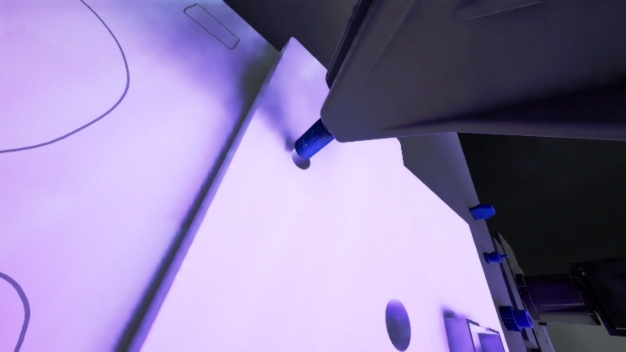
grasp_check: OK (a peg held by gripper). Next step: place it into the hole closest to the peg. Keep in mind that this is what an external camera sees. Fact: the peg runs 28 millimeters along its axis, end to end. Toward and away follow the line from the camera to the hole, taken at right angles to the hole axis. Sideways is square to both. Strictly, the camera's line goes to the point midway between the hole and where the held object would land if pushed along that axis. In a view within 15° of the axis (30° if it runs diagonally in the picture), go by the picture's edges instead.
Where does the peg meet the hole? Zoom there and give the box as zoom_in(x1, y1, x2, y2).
zoom_in(260, 110, 360, 210)
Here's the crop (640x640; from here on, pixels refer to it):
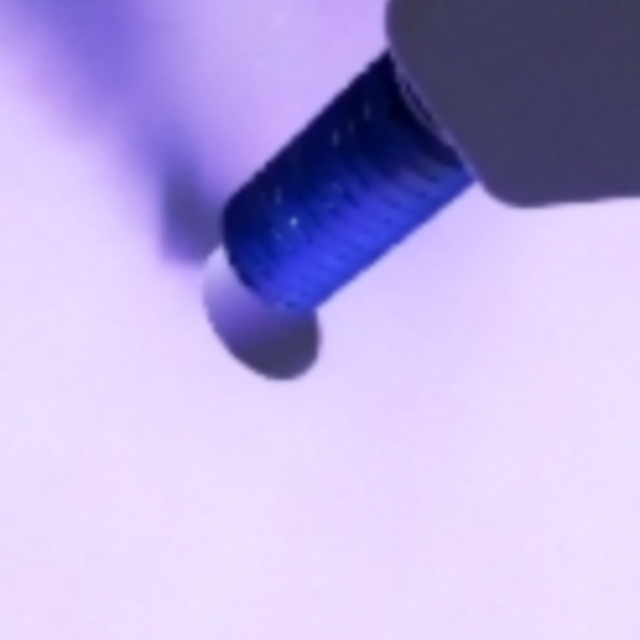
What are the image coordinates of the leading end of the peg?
(274, 253)
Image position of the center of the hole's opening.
(263, 309)
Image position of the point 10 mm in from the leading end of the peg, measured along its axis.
(384, 157)
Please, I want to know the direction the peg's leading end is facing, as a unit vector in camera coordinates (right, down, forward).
[-0.59, 0.40, 0.69]
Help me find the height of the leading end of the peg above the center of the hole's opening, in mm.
5 mm
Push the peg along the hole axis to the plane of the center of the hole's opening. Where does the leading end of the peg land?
(219, 293)
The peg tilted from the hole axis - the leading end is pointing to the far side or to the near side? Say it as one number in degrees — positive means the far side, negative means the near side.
3
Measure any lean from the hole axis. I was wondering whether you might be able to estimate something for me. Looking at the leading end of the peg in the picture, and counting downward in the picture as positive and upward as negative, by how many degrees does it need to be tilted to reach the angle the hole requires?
-3°
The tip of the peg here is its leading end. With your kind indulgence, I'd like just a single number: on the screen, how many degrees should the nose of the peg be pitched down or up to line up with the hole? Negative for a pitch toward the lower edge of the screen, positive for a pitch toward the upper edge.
+3°
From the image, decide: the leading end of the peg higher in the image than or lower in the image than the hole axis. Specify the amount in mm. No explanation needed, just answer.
Higher, 2 mm
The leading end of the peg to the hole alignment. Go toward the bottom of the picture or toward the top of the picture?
Down
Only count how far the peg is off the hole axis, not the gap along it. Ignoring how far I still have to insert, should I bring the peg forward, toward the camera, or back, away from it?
I should bring it back.
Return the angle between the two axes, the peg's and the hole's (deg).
4°
